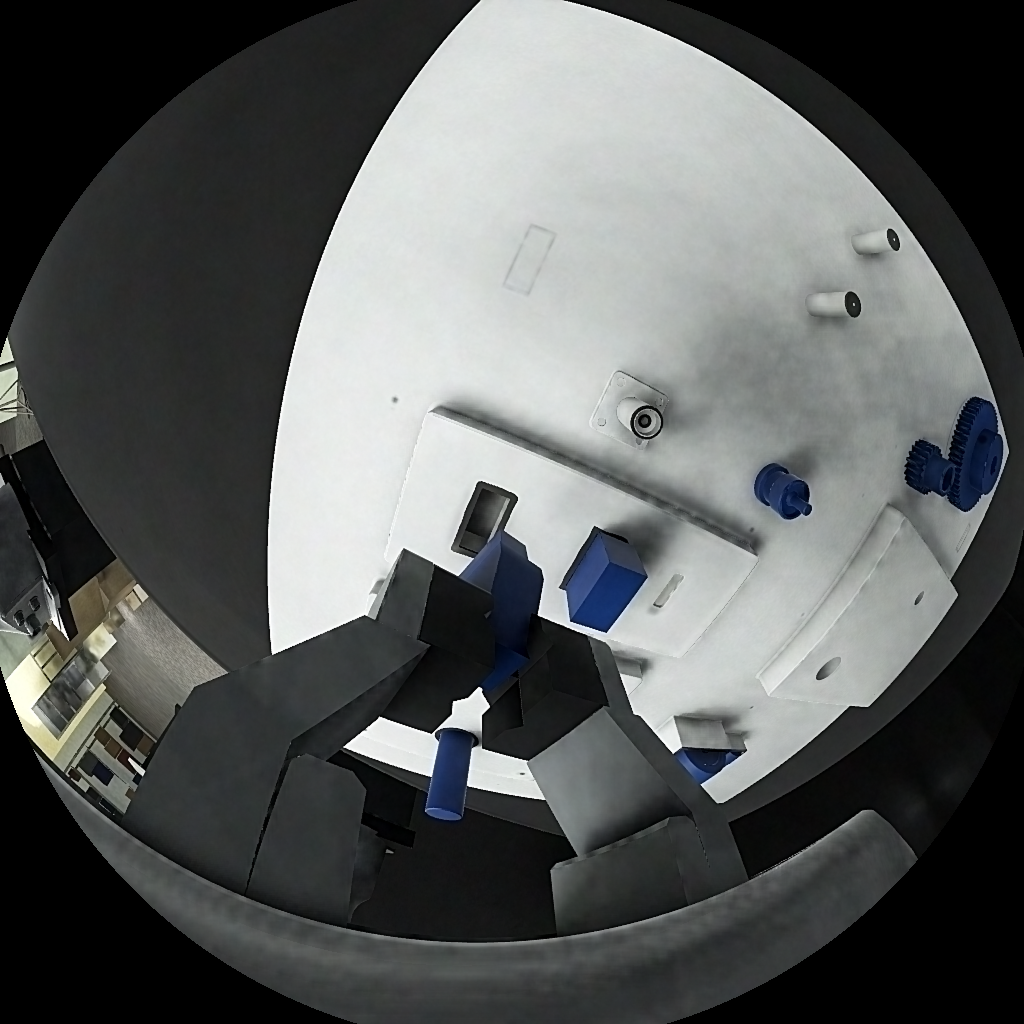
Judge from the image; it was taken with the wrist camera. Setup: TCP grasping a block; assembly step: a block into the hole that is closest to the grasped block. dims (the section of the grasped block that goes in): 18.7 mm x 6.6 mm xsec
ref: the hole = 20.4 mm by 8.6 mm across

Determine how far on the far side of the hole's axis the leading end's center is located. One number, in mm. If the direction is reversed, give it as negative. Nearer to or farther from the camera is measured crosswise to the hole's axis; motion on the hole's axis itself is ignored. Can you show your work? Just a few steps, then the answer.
Leading end at [485, 568], hole at [483, 523]
Gap along the axis ≈ 28.9 mm
Pushed straight in, it lands at [496, 510]
Its miss has a component of 16.1 px to the near side
Scale that way ≈ 3.18 px/mm
Offset = 16.1 / 3.18 = 5.1 mm
Answer: -5.1
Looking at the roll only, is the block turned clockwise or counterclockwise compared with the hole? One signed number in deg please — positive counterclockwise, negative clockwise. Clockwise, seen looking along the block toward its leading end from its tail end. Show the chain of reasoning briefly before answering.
Across its leading end, its midline runs from [472, 560] to [497, 576]
Matched to the hole, that would run from [470, 563] to [499, 573]
So it's rolled about 17° clockwise
Answer: -17
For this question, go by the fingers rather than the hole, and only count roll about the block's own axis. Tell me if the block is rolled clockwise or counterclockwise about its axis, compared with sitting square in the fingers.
Clockwise
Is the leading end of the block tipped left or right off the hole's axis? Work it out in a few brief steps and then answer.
Leading end at [485, 568]
10 mm back along its center line: [485, 597]
If it were straight, that would be at [479, 598]
The difference has a component of 5.3 px right
At about 5.37 px/mm, that's 5.3 / 5.37 = 1.0 mm
Its tail end leans asin(1.0 / 10) = 6° that way, so its leading end points left
Answer: Left
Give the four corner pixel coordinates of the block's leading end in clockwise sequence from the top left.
[500, 528], [526, 545], [471, 603], [447, 588]
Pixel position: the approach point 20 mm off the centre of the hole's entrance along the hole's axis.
[474, 562]
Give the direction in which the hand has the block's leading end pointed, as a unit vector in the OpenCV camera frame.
[-0.06, -0.41, 0.91]
